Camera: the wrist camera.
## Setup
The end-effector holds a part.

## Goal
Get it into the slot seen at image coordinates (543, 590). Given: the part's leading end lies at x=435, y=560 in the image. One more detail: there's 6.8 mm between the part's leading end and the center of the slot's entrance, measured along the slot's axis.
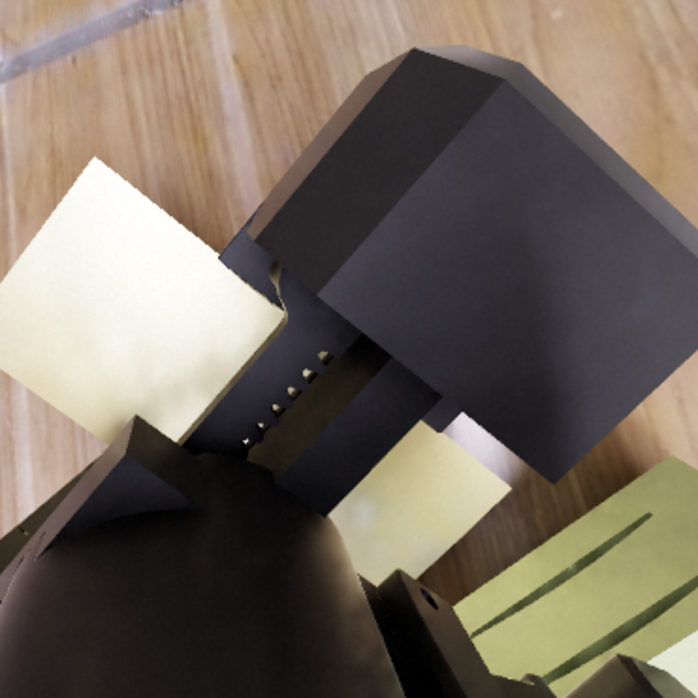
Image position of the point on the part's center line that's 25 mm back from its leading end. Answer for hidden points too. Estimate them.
x=388, y=524
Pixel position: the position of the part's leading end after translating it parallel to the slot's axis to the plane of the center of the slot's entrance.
x=446, y=572
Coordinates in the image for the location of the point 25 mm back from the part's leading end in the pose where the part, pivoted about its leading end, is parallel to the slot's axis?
x=393, y=515
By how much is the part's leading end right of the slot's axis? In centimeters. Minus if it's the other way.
-2.03
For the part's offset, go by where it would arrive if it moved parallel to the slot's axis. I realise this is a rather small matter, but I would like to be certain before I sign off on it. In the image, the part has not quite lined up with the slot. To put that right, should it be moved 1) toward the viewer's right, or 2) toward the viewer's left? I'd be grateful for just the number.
1
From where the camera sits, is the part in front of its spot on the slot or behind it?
behind
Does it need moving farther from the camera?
No.
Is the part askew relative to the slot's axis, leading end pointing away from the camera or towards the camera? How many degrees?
2° away
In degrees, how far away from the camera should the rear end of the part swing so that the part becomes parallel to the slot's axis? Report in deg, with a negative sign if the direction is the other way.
+2
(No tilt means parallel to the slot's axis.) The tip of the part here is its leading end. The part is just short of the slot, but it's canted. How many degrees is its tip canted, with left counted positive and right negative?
-8°
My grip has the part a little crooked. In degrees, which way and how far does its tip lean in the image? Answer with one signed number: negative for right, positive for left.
-8°
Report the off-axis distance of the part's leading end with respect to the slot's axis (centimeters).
3.51
